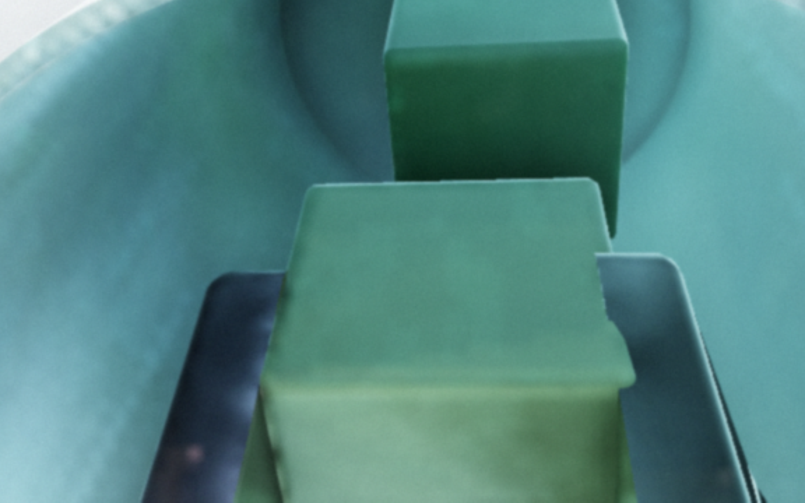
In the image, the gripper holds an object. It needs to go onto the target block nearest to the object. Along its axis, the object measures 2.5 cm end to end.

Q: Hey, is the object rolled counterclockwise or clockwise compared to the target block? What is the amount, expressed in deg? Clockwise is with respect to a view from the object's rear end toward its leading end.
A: 0°
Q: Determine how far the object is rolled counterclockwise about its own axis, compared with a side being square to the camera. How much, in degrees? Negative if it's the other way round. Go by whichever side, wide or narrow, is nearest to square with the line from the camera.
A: 3
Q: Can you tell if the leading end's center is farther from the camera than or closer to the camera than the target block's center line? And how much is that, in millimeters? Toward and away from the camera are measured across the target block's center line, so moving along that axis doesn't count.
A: 2 mm farther
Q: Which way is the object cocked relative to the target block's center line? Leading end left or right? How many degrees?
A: 1° left
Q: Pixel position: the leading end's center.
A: (454, 290)
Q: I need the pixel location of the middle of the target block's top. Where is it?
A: (505, 154)
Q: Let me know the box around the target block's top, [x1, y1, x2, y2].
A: [380, 41, 632, 250]
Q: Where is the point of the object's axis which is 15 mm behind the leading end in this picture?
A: (451, 406)
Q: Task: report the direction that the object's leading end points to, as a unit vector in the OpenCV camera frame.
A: [0.09, -0.57, 0.82]
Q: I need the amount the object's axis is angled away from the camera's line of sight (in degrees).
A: 39
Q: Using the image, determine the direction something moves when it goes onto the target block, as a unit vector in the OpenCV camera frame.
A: [0.10, -0.56, 0.82]
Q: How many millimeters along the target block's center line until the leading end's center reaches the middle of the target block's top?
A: 21 mm
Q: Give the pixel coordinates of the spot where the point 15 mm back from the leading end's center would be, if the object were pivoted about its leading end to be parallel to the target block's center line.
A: (449, 405)
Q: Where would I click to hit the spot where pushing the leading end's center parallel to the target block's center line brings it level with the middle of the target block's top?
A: (458, 173)
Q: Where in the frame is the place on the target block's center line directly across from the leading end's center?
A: (509, 269)
